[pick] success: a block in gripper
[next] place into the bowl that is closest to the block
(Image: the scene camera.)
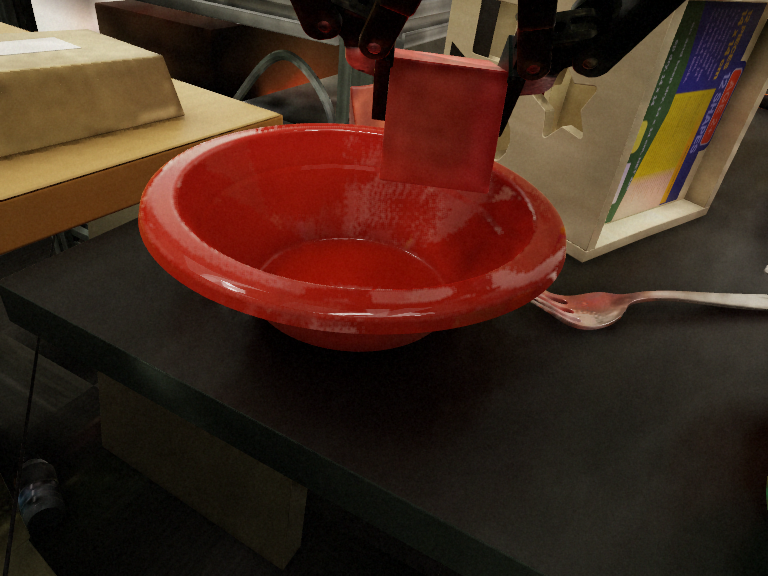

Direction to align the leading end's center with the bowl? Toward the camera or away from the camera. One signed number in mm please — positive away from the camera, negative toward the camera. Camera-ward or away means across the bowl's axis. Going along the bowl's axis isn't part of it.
-17.2
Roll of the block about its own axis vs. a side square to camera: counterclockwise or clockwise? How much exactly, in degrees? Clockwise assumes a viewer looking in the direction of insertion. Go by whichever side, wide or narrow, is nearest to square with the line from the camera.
counterclockwise, 5°
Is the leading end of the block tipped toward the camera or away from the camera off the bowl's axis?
toward
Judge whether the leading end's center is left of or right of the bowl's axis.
right
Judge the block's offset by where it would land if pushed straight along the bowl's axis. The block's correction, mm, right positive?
-29.4 mm
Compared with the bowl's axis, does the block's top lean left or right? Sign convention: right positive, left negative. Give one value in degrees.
0
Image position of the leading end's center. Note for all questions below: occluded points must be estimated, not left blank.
x=430, y=171
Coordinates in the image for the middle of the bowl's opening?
x=360, y=189
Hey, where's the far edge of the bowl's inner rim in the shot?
x=375, y=132
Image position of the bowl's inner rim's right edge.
x=533, y=210
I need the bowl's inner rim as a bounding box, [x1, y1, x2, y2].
[176, 130, 534, 287]
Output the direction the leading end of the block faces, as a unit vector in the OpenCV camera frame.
[-0.11, 0.88, 0.46]
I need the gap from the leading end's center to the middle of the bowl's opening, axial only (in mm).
4.8 mm
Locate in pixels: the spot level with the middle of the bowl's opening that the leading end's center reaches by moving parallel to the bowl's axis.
x=428, y=181
